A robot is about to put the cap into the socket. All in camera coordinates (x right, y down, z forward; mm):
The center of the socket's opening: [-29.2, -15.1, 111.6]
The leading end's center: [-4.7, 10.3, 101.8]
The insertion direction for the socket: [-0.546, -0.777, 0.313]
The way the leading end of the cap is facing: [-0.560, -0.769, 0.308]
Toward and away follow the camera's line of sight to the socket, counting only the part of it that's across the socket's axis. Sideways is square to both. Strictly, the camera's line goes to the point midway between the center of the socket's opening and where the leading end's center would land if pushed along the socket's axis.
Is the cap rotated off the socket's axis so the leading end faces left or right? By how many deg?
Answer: 1.0° left

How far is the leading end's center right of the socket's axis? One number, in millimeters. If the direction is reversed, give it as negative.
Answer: 6

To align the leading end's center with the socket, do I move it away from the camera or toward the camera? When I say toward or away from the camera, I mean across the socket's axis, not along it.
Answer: Toward

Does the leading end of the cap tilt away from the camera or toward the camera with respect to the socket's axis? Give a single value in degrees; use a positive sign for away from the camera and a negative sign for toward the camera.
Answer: -0.2
